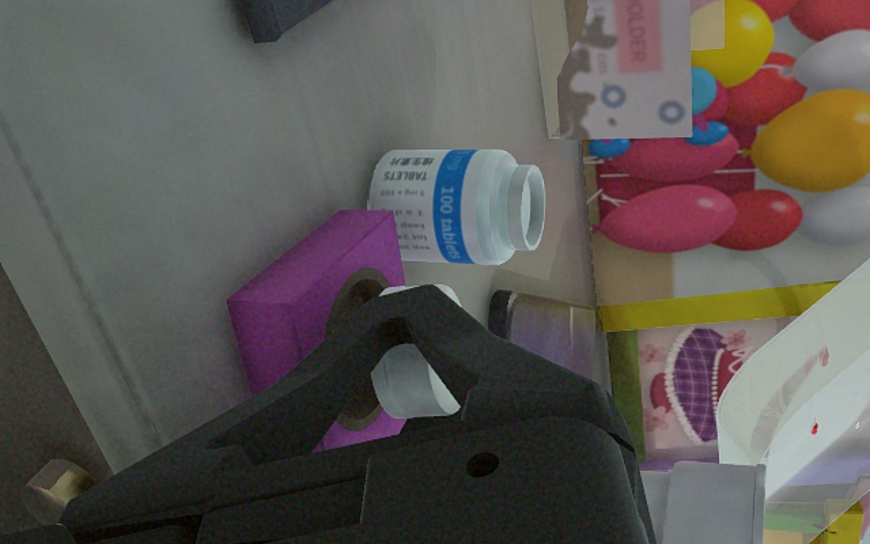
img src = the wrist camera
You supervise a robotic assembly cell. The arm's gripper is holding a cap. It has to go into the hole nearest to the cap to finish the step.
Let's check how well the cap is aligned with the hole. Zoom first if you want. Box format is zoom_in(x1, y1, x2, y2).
zoom_in(250, 240, 500, 490)
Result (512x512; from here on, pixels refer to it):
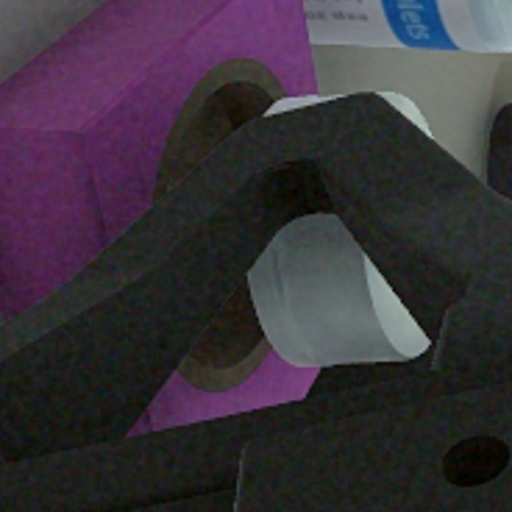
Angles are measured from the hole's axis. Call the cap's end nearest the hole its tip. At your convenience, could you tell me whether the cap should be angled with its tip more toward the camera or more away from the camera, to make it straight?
Away
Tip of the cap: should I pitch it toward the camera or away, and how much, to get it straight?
Away, 2°
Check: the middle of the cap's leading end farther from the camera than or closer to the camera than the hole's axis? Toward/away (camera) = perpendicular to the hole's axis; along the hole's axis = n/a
Closer
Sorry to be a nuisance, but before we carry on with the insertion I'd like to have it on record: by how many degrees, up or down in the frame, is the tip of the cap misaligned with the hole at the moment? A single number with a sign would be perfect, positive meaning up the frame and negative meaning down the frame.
-8°
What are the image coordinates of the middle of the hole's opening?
(235, 224)
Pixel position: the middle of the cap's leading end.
(299, 231)
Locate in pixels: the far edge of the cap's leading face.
(348, 236)
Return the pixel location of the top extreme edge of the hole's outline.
(249, 81)
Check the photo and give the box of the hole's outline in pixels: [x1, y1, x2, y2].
[161, 80, 298, 368]
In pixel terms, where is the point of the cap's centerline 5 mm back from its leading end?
(344, 228)
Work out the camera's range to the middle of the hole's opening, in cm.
17.5 cm
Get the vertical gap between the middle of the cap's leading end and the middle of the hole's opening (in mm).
8.6
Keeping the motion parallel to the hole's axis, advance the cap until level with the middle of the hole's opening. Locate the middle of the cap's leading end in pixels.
(225, 224)
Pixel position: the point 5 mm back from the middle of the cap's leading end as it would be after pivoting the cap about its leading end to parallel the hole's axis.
(343, 235)
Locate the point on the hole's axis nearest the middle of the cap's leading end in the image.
(308, 230)
